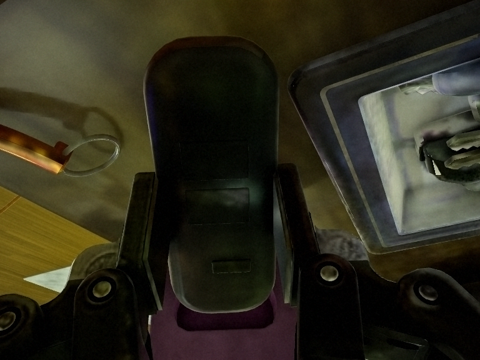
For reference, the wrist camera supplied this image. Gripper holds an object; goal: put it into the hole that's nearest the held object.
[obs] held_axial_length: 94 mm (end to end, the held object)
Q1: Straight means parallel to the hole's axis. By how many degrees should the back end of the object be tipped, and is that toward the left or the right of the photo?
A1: 2.5°, toward the right.
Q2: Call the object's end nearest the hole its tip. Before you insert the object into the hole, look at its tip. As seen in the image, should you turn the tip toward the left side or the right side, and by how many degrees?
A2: The left side, 2.5 degrees
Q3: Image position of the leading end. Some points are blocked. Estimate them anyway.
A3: [225, 305]
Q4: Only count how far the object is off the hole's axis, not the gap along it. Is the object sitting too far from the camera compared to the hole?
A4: No
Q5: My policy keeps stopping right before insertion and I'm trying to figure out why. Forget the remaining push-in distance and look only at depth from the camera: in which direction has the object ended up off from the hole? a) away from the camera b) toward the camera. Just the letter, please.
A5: b
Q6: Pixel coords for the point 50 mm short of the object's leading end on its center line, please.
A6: [217, 186]
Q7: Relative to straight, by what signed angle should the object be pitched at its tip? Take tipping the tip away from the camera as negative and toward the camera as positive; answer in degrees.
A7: -27.4°
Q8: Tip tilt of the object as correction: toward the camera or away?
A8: As correction, the tip should be tilted 27.4° away from the camera.
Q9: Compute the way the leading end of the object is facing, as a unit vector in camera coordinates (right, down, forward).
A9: [0.03, 0.88, 0.48]
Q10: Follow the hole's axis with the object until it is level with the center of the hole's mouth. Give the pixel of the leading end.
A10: [225, 317]
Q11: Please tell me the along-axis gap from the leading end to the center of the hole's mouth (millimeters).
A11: 16.1 mm
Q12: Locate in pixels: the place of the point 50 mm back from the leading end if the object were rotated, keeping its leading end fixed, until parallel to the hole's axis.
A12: [225, 248]
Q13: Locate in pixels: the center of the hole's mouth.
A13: [225, 306]
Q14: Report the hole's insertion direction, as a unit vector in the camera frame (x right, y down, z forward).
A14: [-0.03, 0.56, 0.83]
